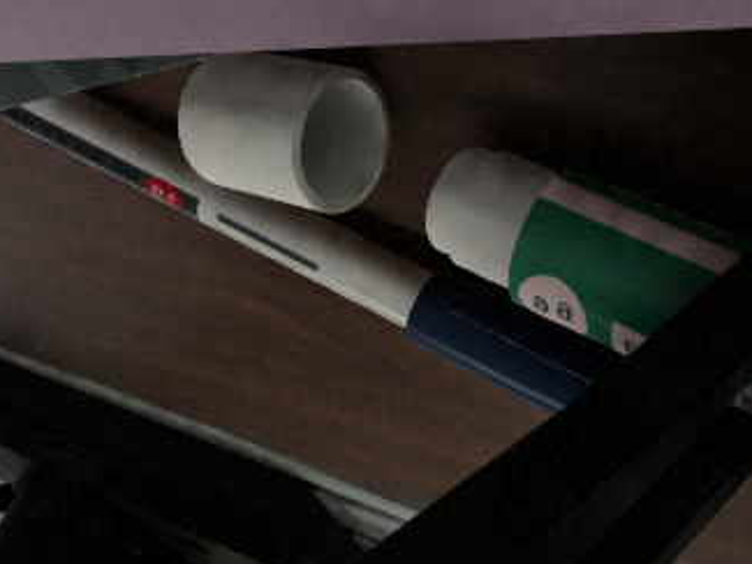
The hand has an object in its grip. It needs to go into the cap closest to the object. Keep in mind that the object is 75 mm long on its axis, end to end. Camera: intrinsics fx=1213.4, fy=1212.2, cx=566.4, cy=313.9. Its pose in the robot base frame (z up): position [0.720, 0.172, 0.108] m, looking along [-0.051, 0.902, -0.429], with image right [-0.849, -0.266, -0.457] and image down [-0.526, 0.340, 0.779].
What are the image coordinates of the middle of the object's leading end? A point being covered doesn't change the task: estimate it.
(454, 196)

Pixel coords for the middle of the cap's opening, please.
(344, 142)

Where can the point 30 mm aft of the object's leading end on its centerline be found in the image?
(652, 283)

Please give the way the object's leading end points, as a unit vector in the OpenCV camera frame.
[-0.86, -0.40, 0.31]

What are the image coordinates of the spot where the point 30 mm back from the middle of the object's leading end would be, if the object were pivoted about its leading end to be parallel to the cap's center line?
(652, 241)

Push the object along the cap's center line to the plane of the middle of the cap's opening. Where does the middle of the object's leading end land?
(378, 178)

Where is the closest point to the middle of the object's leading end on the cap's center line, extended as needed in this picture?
(423, 159)

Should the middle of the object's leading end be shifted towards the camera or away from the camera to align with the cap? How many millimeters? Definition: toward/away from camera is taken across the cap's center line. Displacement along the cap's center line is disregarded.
Towards, 9 mm

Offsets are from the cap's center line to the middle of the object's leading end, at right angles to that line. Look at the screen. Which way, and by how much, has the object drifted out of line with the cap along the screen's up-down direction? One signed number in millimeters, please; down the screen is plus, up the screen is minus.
+4 mm

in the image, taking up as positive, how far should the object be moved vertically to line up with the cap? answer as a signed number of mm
+4 mm

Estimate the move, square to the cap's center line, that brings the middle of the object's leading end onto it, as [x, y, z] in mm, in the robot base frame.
[5.2, -7.5, 1.7]

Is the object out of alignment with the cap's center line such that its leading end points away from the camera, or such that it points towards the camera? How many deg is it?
Towards, 8.8°

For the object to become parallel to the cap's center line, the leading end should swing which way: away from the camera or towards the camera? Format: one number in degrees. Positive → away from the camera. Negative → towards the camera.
8.8

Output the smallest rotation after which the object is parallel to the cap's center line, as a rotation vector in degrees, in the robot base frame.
[2, -3, 13]

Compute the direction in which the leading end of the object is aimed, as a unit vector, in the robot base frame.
[0.93, 0.37, -0.05]
